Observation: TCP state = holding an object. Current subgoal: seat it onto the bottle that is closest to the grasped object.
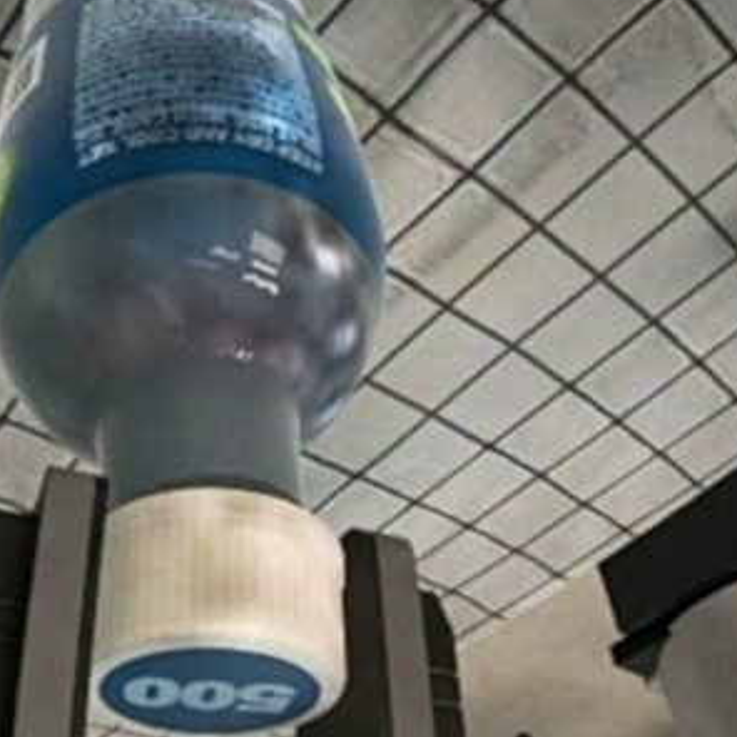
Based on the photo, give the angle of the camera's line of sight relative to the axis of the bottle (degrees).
55 deg
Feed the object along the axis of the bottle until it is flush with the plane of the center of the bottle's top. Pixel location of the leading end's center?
(209, 541)
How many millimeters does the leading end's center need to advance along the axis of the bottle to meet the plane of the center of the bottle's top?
3.2 mm
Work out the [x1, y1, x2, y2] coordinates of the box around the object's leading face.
[80, 487, 342, 622]
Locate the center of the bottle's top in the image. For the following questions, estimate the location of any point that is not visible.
(206, 540)
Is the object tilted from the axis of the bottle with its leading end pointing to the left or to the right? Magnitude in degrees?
Right, 5 deg
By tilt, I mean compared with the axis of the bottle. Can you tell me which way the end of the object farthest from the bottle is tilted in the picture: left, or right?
Left
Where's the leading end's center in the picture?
(211, 563)
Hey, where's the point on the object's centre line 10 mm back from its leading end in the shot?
(210, 638)
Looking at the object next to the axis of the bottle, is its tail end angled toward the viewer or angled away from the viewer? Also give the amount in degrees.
Away, 3 deg
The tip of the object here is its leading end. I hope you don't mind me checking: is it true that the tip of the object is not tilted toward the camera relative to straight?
No
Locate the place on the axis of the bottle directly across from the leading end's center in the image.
(208, 562)
